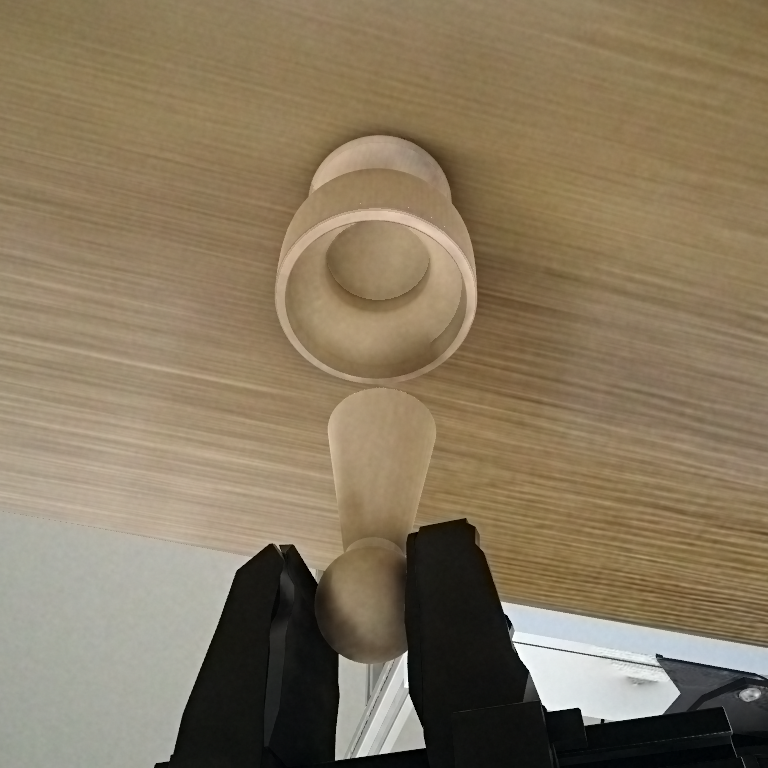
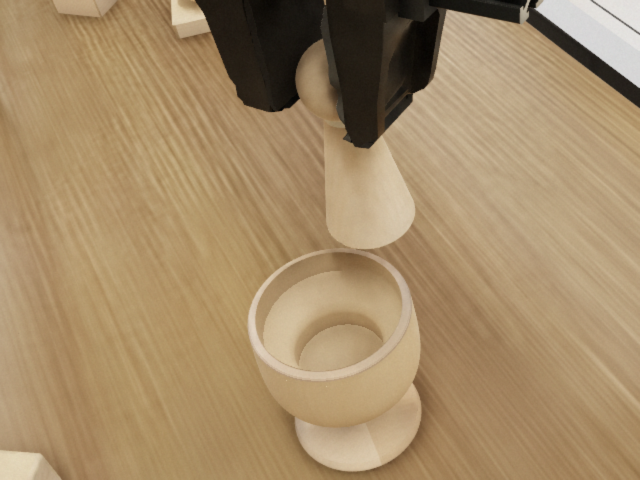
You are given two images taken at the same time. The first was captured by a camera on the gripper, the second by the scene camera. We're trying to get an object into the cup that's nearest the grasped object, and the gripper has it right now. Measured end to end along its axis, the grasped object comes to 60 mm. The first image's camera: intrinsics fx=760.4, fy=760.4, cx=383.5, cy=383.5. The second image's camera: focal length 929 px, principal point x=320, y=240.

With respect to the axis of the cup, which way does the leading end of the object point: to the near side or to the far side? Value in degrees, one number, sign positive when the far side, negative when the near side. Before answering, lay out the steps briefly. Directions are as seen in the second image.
If it were straight, the object would be seen about 45° from end-on
It's seen about 42° from end-on
Its back end leans 45 - 42 = 3° to the near side, so its leading end points to the far side
So: 3
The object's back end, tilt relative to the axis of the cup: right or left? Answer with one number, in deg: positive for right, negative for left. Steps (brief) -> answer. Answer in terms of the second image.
Leading end at x=370, y=214
20 mm back along its center line: x=358, y=165
If it were straight, that would be at x=359, y=162
The difference has a component of 1.3 px left
At about 3.82 px/mm, that's 1.3 / 3.82 = 0.3 mm
Its back end leans asin(0.3 / 20) = 1° that way, so its leading end points right
So: -1
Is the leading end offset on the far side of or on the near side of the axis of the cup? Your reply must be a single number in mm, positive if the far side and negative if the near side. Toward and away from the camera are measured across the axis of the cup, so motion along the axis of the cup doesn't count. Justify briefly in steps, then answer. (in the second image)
The second image: leading end at x=370, y=214, cup at x=328, y=309
The first image: leading end at x=381, y=431, cup at x=375, y=304
Let g be the gap along the axis, d the offset away from the second image's camera, and s the offset to the right in the second image
s ≈ 18.2 mm
In the second image it looks 21.8 mm out along the axis: 0.64 g + 0.77 d - 0.04 s = 21.8
In the first image it looks 2.4 mm across the axis (right is positive): 0.88 d - 0.48 s = 2.4
Solving: g = 20.0 mm, d = 12.7 mm
So: 12.7
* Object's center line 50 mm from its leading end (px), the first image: x=371, y=605
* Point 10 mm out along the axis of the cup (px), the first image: x=375, y=326
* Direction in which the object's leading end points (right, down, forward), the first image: [0.03, -0.56, 0.82]
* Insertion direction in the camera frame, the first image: [0.01, -0.59, 0.80]
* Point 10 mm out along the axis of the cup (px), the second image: x=321, y=287
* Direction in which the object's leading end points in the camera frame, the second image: [0.20, 0.63, 0.75]
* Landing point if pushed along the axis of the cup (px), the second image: x=380, y=261
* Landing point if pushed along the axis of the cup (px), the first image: x=382, y=380
